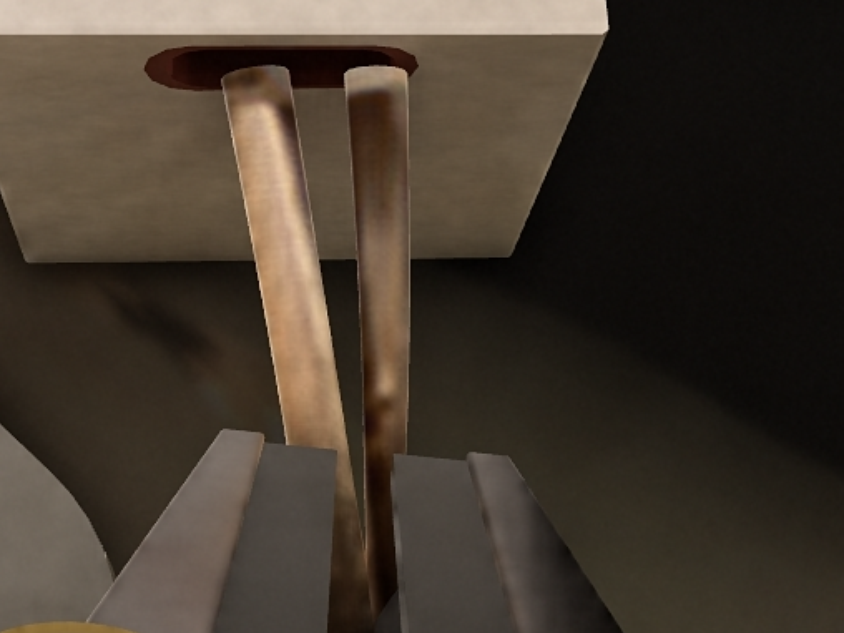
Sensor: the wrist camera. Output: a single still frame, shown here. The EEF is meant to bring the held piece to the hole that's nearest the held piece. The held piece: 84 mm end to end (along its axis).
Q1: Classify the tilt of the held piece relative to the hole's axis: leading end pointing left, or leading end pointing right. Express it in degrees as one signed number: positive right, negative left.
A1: -4
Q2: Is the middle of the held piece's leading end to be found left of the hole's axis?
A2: No
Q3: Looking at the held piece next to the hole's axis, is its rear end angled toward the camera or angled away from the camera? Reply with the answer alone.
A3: Toward
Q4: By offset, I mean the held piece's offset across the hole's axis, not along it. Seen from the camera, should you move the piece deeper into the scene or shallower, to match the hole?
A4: Deeper
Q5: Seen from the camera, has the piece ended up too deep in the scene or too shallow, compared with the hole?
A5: Too shallow
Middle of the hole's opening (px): (281, 68)
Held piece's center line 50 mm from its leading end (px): (357, 479)
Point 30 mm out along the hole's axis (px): (287, 304)
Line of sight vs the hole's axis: 62 degrees
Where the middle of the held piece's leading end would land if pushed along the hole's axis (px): (313, 57)
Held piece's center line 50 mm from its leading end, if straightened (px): (326, 484)
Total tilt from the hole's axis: 4 degrees
